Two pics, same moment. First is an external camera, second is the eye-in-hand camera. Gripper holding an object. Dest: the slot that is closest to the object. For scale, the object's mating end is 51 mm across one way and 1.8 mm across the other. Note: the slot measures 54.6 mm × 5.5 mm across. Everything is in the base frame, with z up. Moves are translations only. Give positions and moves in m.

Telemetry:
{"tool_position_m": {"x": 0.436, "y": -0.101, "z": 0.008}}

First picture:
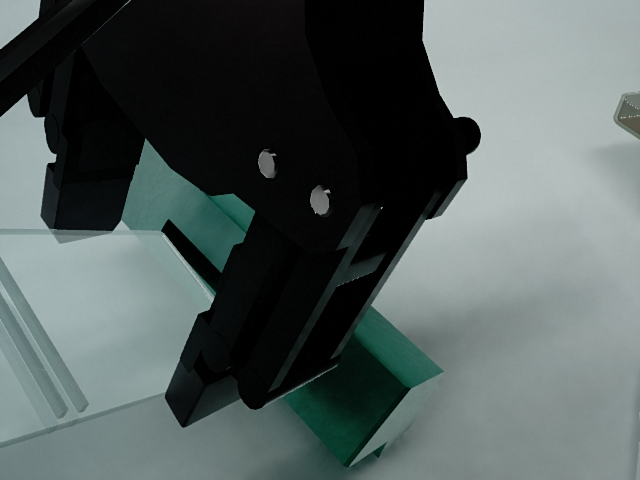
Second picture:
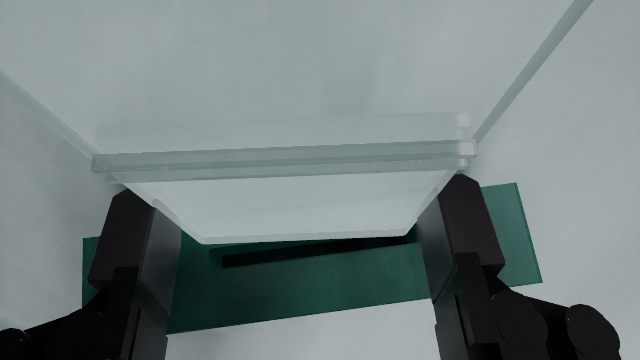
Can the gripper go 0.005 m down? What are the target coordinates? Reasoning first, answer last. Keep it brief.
Now at {"x": 0.436, "y": -0.101, "z": 0.008}
Move by {"x": 0.000, "y": 0.000, "z": -0.005}
x: 0.436 + 0.000 = 0.436
y: -0.101 + 0.000 = -0.101
z: 0.008 - 0.005 = 0.003
Final answer: {"x": 0.436, "y": -0.101, "z": 0.003}
